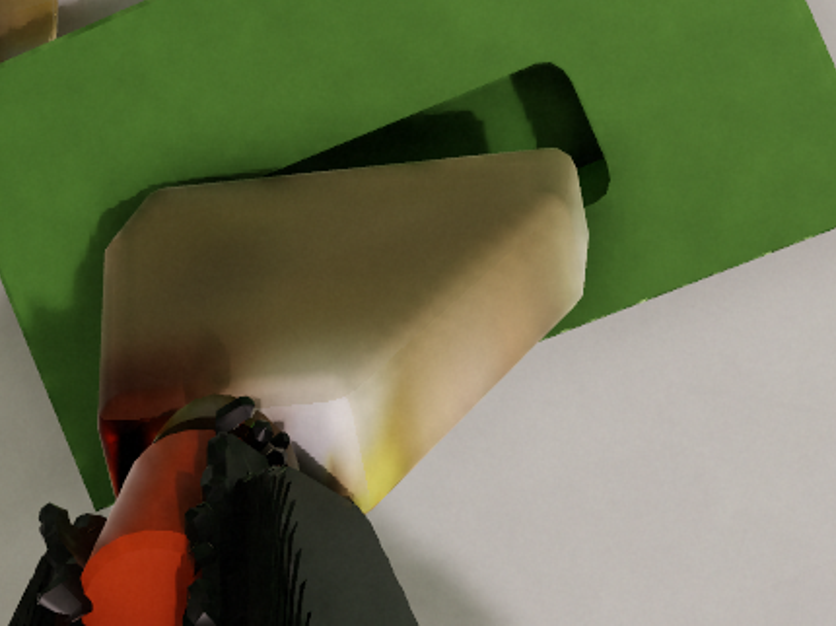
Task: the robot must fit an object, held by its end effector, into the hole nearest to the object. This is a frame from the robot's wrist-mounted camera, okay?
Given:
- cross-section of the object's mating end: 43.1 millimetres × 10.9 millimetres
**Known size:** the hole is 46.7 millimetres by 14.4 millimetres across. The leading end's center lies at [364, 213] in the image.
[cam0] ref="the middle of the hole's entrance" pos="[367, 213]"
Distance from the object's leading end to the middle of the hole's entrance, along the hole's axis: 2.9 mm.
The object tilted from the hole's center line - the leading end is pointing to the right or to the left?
right

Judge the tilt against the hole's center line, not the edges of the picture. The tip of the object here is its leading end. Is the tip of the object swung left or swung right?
It's swung right.

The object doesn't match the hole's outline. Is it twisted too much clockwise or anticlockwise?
clockwise

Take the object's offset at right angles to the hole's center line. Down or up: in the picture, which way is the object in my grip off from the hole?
up

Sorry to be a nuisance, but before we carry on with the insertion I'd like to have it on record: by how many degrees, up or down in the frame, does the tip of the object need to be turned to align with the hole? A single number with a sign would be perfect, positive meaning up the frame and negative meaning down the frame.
-11.6°

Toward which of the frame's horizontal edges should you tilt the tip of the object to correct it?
Toward the bottom edge

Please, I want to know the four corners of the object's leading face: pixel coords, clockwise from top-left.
[149, 184], [573, 139], [592, 244], [172, 282]

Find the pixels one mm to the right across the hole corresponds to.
10.2

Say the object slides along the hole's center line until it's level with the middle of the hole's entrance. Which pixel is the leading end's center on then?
[370, 207]

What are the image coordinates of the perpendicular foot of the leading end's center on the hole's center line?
[362, 220]

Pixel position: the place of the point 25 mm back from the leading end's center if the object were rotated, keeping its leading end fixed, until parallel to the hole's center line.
[309, 282]
